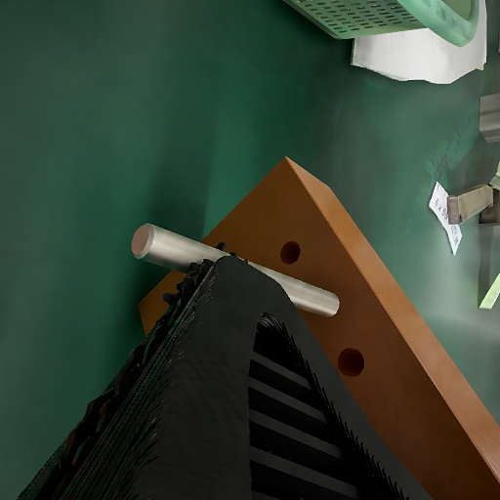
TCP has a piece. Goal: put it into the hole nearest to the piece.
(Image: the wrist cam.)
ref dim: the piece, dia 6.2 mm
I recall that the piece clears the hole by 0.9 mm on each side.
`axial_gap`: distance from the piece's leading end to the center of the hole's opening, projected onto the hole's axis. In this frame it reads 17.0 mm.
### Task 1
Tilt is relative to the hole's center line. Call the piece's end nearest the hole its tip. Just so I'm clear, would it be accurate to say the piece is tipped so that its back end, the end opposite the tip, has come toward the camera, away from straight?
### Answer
No

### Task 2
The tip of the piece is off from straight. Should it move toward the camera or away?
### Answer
away

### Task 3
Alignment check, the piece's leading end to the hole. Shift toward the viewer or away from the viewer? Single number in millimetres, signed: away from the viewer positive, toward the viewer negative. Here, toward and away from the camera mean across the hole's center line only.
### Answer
0.5

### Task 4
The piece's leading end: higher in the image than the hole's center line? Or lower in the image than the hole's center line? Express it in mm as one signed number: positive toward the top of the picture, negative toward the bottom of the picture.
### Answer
13.1

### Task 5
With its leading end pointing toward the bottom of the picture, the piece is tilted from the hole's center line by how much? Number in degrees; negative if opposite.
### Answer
1
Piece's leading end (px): [330, 305]
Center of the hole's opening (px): [350, 362]
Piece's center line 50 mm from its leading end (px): [165, 248]
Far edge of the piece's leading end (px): [320, 303]
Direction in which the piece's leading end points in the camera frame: [0.69, 0.28, 0.67]
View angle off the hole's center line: 28°
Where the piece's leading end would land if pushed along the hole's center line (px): [361, 315]
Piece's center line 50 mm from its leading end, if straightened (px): [175, 254]
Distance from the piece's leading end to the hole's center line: 13.1 mm
